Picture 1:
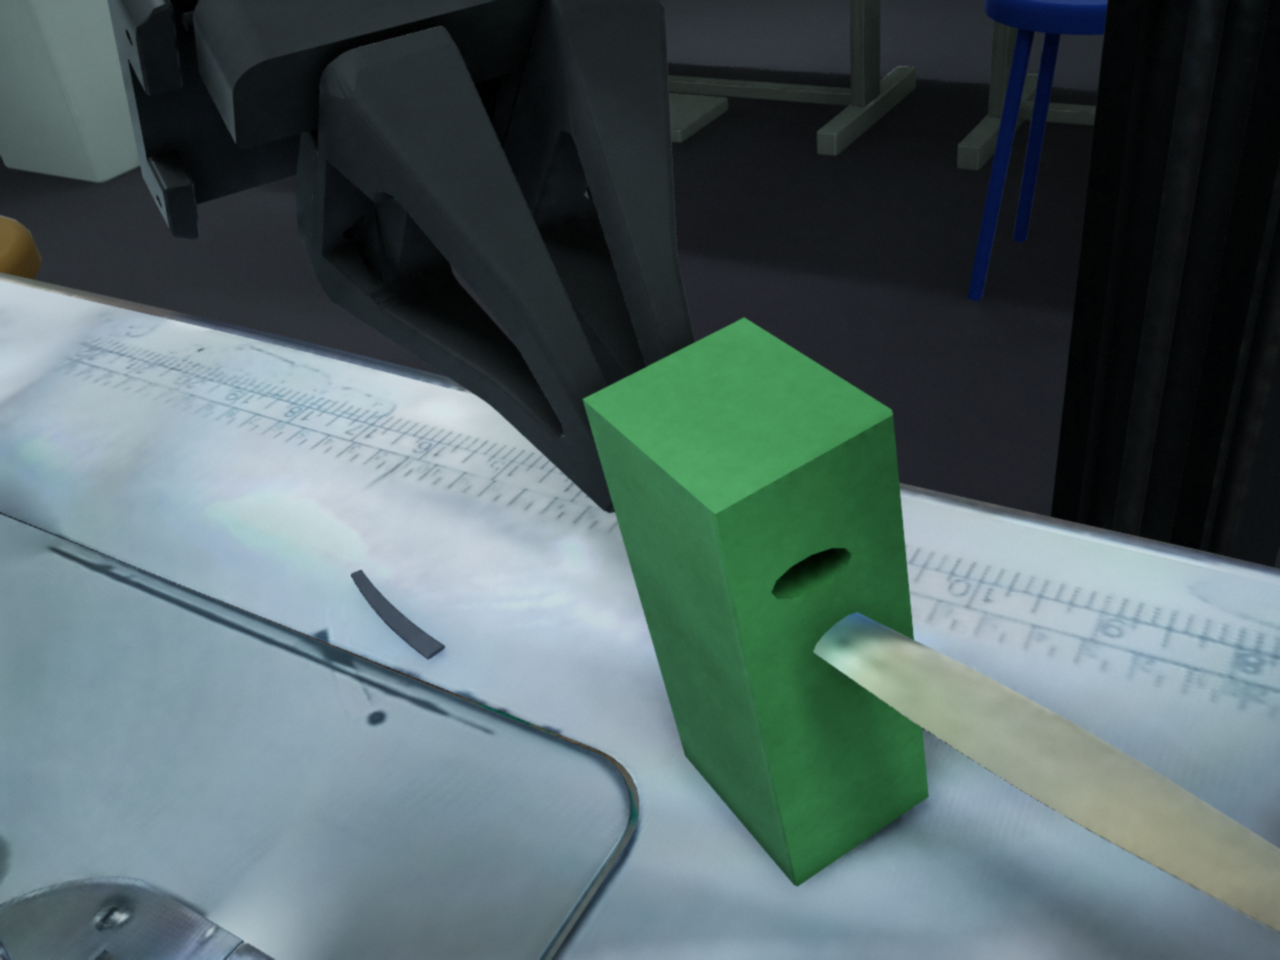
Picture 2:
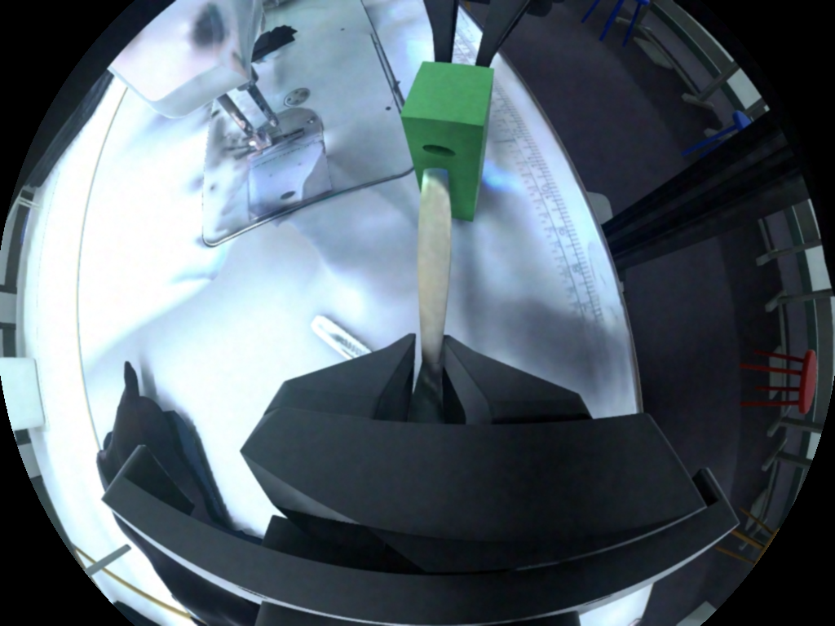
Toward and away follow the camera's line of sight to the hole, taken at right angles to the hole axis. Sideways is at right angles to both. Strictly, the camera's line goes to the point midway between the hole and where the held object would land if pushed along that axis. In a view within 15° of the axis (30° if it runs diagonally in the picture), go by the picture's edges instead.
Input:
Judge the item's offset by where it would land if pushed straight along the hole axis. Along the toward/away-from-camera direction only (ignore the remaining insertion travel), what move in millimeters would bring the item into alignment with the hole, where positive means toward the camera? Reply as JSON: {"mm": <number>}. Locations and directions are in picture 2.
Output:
{"mm": 7.3}
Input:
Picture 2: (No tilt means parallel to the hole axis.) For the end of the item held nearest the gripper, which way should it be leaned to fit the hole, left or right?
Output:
left
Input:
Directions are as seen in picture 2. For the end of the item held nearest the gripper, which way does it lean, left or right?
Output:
right
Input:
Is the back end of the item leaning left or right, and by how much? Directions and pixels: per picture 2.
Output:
Right, 12°
